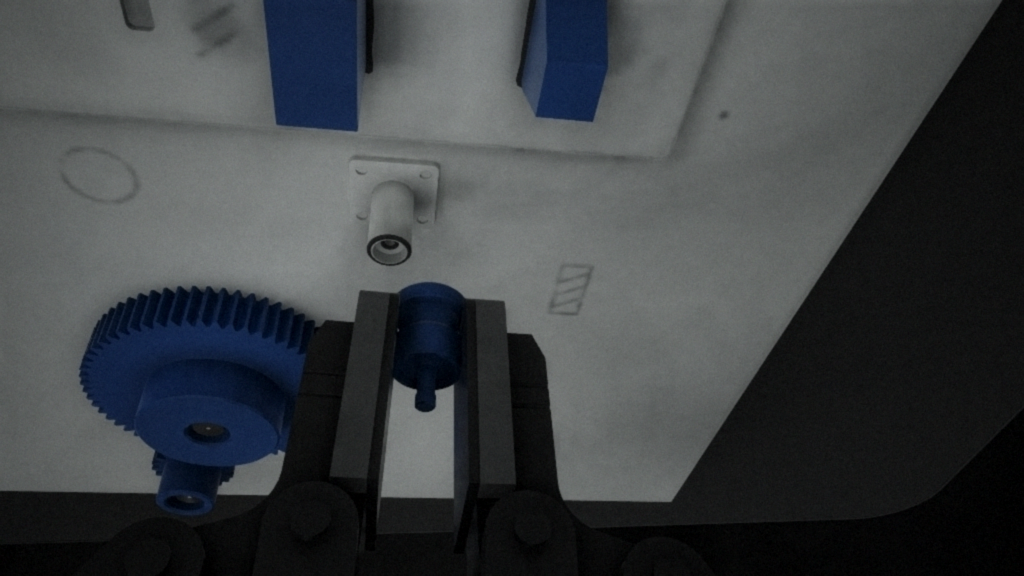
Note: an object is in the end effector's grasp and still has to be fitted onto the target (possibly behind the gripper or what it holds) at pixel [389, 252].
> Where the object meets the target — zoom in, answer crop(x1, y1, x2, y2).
crop(340, 210, 620, 490)
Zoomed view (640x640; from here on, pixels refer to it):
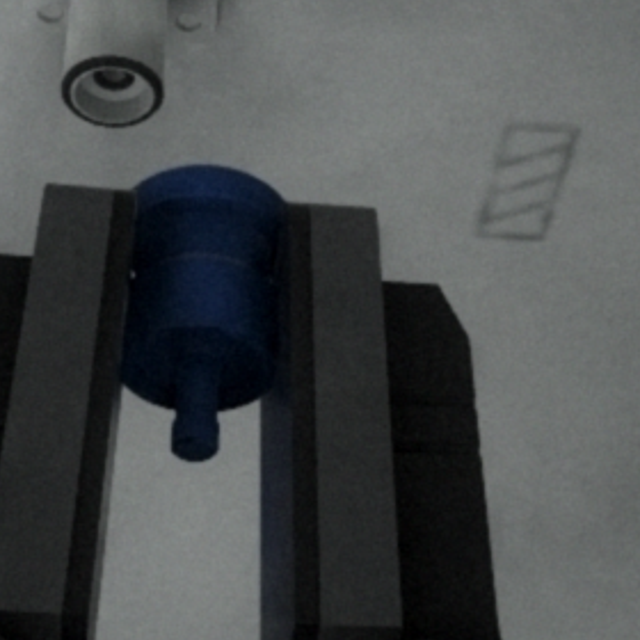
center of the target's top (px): [112, 96]
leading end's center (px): [205, 216]
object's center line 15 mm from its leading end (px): [198, 374]
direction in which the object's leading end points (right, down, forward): [-0.03, -0.77, 0.63]
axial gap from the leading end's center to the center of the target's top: 11.2 mm
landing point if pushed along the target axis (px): [208, 112]
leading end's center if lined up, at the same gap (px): [104, 200]
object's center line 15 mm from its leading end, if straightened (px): [201, 372]
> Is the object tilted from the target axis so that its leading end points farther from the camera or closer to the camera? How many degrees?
1° closer
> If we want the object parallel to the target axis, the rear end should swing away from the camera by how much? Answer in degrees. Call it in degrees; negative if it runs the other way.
-1
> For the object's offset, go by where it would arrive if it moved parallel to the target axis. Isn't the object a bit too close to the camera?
No
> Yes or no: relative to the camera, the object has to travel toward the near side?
Yes
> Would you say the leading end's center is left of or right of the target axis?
right
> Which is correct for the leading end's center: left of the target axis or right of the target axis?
right
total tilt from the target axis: 1°
